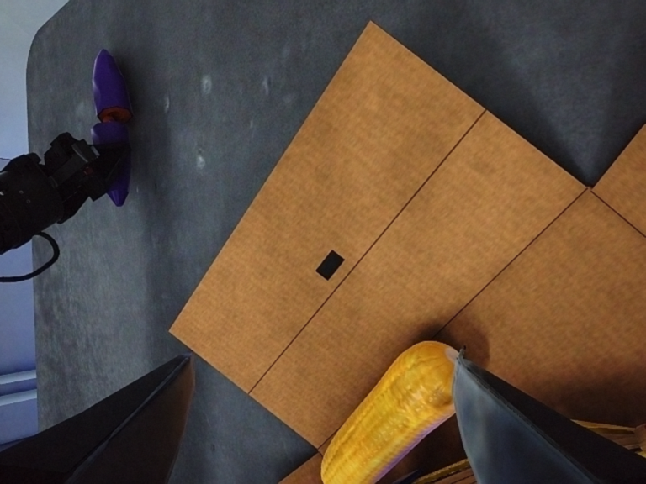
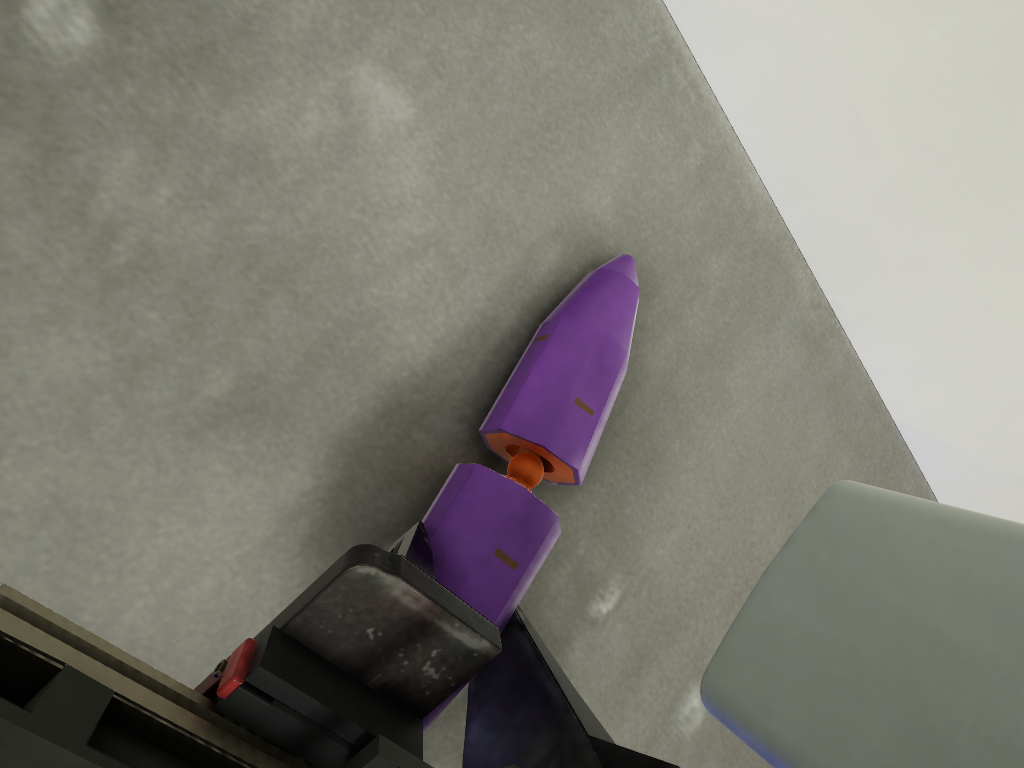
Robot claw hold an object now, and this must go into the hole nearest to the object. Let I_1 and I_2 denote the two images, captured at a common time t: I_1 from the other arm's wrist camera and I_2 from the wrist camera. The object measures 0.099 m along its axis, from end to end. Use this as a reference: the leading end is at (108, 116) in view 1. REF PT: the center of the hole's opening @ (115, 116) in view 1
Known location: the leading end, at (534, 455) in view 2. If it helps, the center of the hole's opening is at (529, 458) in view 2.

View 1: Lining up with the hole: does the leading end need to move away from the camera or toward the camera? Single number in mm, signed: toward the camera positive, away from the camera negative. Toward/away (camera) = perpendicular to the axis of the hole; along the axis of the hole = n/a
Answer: -1

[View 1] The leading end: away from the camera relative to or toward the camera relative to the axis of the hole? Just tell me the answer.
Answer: toward

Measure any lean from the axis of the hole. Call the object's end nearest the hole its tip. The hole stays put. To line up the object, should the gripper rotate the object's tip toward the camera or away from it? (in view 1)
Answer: Rotate the tip 5° away from the camera.
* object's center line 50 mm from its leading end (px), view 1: (113, 160)
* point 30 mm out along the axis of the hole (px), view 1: (120, 140)
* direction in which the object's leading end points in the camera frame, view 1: [-0.20, -0.95, 0.21]
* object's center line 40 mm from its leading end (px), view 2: (463, 573)
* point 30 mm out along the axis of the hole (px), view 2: (486, 546)
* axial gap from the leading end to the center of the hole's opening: 1 mm
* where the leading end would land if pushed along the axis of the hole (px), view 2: (535, 454)
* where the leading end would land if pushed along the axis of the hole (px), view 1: (108, 115)

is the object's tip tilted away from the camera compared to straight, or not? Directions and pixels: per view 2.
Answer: yes
